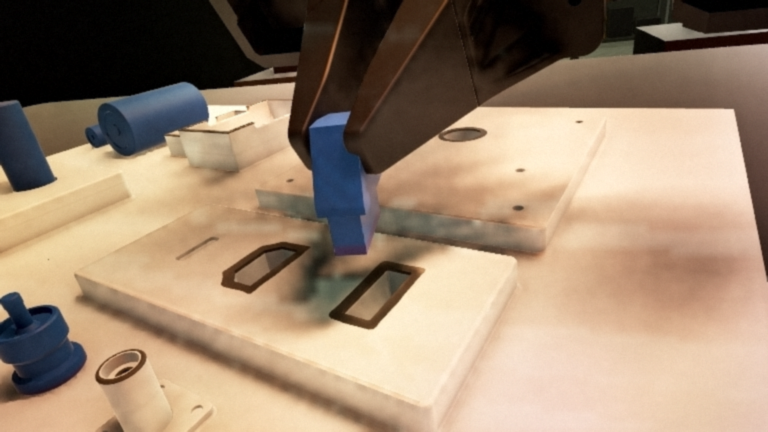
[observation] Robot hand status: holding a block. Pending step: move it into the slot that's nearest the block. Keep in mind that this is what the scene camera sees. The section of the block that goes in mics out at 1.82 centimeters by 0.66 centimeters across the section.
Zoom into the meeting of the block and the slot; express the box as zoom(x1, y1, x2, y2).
zoom(170, 30, 500, 360)
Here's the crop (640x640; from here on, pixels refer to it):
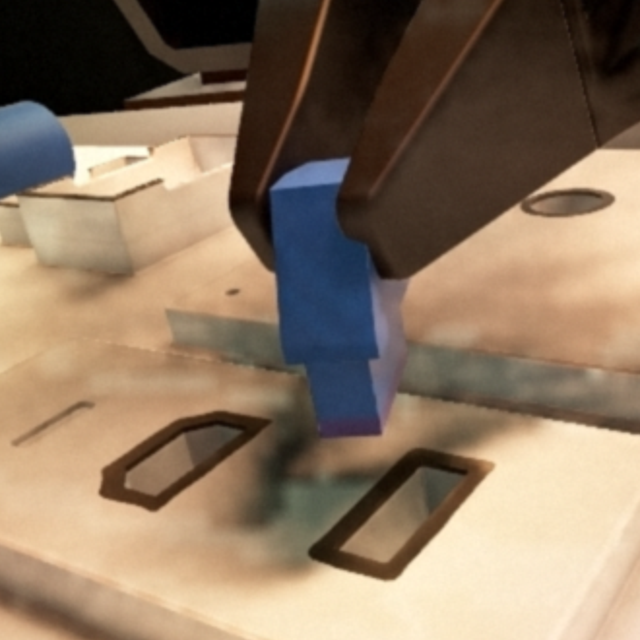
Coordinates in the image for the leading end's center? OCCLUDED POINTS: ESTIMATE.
(367, 394)
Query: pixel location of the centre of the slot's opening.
(404, 507)
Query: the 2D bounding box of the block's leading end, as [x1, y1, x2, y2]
[320, 355, 408, 438]
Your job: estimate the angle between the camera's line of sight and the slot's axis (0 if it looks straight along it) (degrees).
55°
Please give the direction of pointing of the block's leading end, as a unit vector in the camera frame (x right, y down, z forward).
[0.14, 0.89, 0.44]
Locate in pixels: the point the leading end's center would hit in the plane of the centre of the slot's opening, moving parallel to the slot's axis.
(386, 500)
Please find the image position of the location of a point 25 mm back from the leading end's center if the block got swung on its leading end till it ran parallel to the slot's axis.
(330, 178)
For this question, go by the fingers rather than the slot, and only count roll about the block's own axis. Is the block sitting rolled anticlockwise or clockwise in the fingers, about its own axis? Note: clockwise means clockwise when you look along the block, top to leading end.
anticlockwise
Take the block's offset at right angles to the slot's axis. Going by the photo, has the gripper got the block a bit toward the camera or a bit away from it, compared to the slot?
A bit away from the camera, 2.0 mm.
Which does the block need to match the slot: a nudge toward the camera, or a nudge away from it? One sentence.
It needs a nudge toward the camera.
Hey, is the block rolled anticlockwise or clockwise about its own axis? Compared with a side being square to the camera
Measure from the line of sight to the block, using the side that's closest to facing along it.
clockwise
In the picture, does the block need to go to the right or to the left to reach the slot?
It needs to go to the right.
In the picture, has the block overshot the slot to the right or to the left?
It has overshot to the left.
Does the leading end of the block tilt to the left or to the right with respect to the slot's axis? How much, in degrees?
right, 1°
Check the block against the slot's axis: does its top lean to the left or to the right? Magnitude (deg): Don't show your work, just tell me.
left, 1°
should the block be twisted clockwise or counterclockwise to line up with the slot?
clockwise
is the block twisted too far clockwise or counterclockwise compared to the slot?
counterclockwise
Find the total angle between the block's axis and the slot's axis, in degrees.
1°
